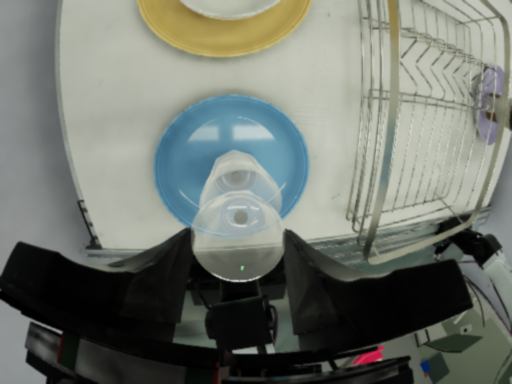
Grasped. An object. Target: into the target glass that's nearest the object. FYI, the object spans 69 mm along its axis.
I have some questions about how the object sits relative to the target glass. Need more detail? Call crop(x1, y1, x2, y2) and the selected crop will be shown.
crop(170, 110, 350, 290)
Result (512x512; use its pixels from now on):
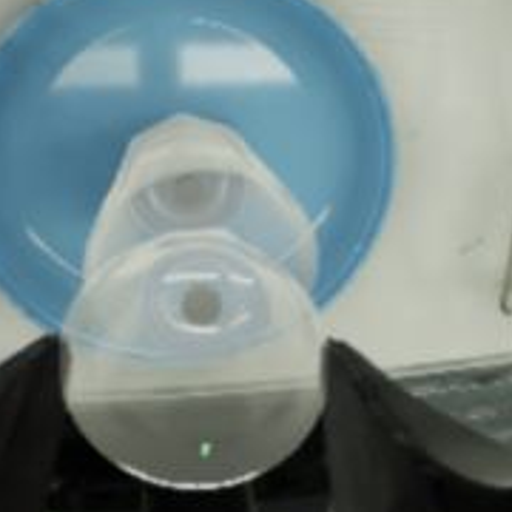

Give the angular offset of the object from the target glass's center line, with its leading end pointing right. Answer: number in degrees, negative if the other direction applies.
+4.4

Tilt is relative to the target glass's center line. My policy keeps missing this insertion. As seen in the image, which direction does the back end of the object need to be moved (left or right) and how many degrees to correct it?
Right, 4.4 degrees

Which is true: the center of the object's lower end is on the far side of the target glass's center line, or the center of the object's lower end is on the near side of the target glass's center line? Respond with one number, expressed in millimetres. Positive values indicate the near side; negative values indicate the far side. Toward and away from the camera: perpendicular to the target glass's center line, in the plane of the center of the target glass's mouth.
-0.4

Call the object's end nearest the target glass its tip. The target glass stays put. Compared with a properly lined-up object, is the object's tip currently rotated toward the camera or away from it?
The tip is rotated 19.7° away from the camera.

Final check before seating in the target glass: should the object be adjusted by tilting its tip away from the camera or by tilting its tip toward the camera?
It should be adjusted by tilting its tip 19.7° toward the camera.

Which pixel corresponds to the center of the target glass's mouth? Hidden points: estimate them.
(203, 275)

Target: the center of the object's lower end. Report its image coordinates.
(203, 294)

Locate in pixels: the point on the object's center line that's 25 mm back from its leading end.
(200, 316)

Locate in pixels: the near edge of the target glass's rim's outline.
(186, 171)

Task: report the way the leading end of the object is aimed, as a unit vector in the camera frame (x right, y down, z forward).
[-0.03, -0.17, 0.99]

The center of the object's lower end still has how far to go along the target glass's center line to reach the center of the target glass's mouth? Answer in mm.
11.2 mm

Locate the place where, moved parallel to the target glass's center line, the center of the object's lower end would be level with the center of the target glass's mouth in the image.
(200, 276)

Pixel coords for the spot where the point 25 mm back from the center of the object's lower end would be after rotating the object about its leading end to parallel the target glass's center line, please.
(211, 341)
